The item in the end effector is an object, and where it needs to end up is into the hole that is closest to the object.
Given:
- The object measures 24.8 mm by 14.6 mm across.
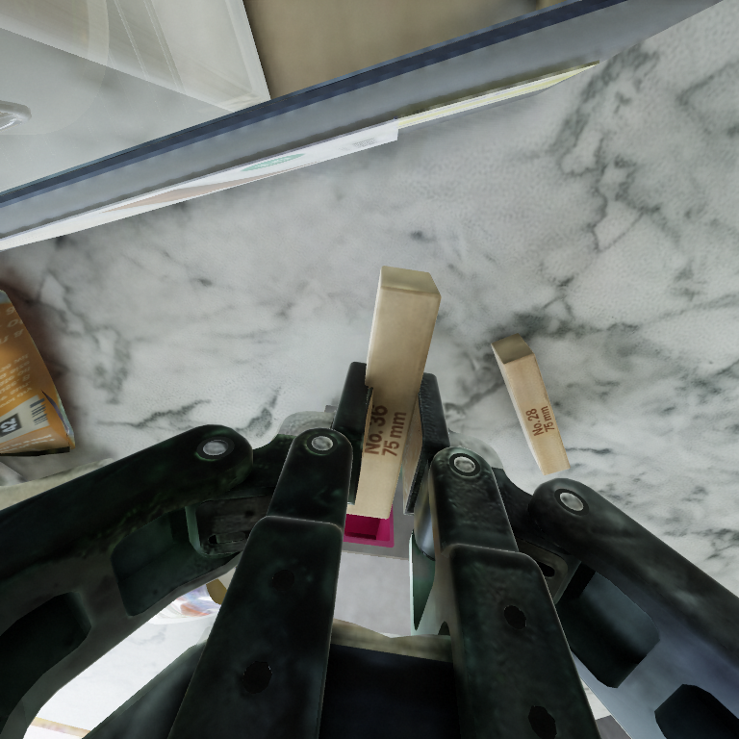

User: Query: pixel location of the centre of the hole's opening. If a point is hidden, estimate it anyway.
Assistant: (368, 508)
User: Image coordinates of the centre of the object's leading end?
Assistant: (368, 488)
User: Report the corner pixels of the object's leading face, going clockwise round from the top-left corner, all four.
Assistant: (350, 462), (388, 467), (388, 520), (344, 514)
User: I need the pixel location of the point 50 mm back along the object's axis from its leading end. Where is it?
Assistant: (392, 362)
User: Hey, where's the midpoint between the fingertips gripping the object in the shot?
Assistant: (386, 393)
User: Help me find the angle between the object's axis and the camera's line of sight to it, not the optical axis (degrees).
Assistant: 45.2°
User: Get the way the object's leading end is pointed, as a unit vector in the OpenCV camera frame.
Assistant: [-0.14, 0.88, 0.45]
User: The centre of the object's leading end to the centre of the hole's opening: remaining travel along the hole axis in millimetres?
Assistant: 24.4 mm
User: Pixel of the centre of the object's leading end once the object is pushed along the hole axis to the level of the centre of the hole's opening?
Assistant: (358, 533)
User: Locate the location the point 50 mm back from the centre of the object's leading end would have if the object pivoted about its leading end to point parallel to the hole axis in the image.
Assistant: (394, 365)
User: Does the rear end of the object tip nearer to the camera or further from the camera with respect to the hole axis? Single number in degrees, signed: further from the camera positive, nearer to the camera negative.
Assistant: 1.5
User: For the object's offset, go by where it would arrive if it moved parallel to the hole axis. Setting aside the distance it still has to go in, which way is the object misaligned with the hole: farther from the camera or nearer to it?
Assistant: Nearer
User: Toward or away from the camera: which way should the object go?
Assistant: Away from the camera
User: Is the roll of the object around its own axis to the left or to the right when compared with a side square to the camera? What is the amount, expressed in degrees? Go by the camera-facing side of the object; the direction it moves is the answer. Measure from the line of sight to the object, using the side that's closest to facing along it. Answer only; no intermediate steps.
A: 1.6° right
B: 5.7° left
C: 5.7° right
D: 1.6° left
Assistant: C
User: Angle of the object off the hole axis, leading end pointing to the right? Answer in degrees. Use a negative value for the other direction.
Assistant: 1.0
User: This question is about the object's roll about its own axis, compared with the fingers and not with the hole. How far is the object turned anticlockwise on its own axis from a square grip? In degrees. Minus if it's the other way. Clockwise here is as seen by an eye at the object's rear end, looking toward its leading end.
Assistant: 1.2
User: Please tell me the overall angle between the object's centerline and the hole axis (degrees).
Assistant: 1.7°
